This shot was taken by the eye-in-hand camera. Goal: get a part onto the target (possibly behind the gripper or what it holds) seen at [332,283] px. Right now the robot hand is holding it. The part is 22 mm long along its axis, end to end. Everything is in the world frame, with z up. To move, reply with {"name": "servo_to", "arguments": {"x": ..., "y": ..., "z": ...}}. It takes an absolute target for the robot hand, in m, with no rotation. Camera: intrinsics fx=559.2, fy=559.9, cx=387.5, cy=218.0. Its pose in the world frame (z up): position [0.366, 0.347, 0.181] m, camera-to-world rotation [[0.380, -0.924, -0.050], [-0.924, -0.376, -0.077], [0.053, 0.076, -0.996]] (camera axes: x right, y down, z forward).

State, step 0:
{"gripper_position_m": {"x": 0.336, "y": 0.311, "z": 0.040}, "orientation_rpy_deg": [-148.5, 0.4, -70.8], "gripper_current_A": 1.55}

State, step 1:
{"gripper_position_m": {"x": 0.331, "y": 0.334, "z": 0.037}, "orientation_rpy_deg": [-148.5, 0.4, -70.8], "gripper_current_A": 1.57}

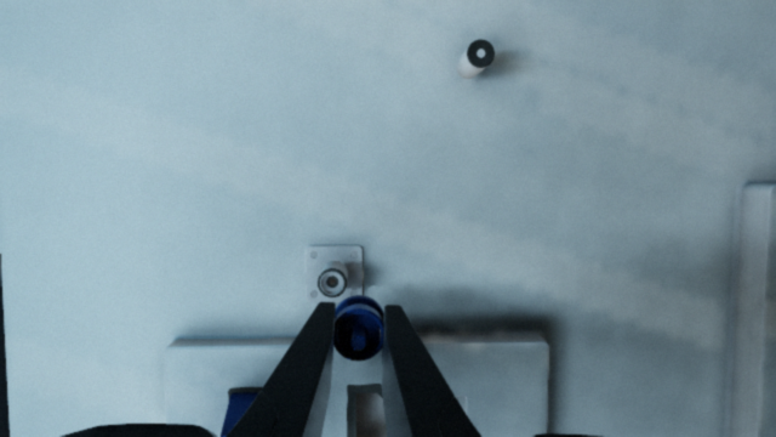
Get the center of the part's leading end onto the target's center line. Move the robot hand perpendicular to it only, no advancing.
{"name": "servo_to", "arguments": {"x": 0.337, "y": 0.345, "z": 0.037}}

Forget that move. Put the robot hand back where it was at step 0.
{"name": "servo_to", "arguments": {"x": 0.336, "y": 0.311, "z": 0.040}}

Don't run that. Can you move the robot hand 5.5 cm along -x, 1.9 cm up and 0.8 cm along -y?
{"name": "servo_to", "arguments": {"x": 0.276, "y": 0.326, "z": 0.056}}
